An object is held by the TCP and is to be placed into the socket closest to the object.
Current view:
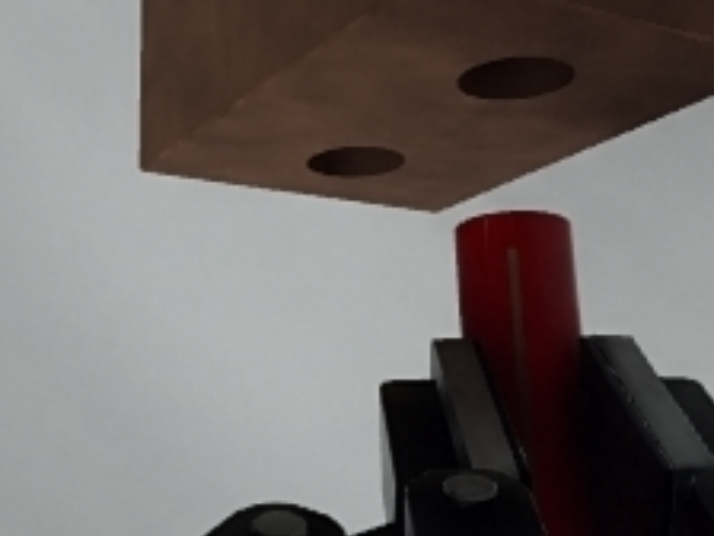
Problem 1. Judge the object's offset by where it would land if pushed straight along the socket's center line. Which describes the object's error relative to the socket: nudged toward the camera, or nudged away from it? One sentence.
It's nudged toward the camera.

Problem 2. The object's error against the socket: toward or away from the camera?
Toward

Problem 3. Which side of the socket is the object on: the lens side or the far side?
the lens side

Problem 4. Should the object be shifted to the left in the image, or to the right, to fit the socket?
It should be shifted to the right.

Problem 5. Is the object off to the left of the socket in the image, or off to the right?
It's off to the left.

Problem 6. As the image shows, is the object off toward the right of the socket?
No
